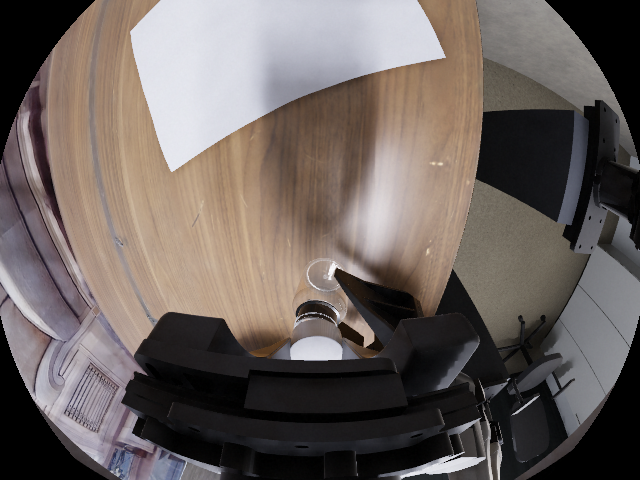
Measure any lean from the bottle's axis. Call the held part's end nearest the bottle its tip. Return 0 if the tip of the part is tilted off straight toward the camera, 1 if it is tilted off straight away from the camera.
1
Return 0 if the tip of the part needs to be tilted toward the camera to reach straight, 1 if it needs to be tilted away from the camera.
0
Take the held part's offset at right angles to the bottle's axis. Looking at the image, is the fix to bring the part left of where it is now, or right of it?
The fix is to bring it left.
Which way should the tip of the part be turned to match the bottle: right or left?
Right
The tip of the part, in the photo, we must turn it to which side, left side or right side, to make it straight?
right
